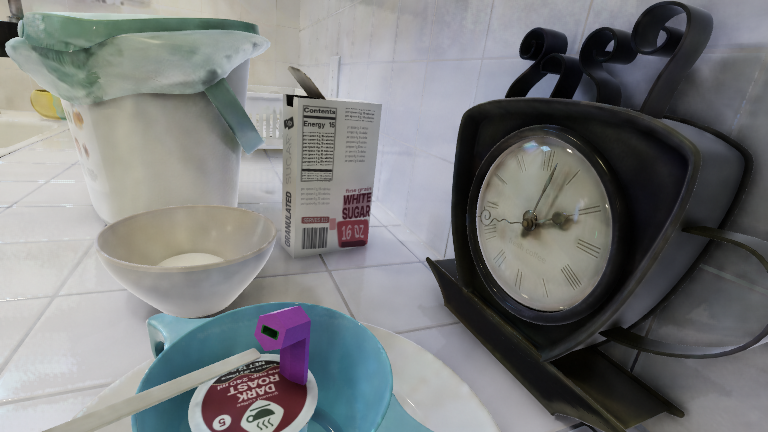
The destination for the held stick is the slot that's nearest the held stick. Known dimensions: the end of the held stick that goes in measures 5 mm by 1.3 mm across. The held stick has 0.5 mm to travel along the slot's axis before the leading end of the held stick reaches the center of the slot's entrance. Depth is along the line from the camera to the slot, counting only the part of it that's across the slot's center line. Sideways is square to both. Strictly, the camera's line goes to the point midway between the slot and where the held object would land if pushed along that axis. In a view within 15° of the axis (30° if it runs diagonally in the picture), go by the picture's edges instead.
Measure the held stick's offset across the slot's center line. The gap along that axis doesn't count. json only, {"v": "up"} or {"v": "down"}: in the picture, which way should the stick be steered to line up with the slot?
{"v": "up"}
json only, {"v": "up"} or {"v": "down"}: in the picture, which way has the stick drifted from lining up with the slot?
{"v": "down"}
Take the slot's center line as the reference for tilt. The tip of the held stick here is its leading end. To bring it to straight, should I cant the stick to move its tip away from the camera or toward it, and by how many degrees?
Tip away from the camera, 4.7°
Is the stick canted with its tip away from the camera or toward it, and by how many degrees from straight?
Tip toward the camera, 4.7°
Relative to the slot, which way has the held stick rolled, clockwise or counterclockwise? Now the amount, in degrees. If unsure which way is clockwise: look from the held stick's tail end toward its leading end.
16.3° clockwise
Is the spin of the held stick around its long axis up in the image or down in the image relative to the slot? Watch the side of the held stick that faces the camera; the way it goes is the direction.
Down
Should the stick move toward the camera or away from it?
toward
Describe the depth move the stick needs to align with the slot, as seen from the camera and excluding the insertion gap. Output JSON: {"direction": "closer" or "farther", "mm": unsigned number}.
{"direction": "closer", "mm": 7.7}
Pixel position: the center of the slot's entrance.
(269, 332)
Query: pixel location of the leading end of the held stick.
(257, 352)
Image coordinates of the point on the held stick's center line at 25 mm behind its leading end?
(198, 377)
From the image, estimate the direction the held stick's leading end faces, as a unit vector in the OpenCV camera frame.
[0.43, 0.04, 0.90]
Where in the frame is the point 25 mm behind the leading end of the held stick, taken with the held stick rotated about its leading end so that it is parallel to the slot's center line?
(202, 376)
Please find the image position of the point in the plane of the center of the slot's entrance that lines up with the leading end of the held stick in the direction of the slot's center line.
(258, 352)
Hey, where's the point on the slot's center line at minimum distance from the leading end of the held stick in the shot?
(268, 332)
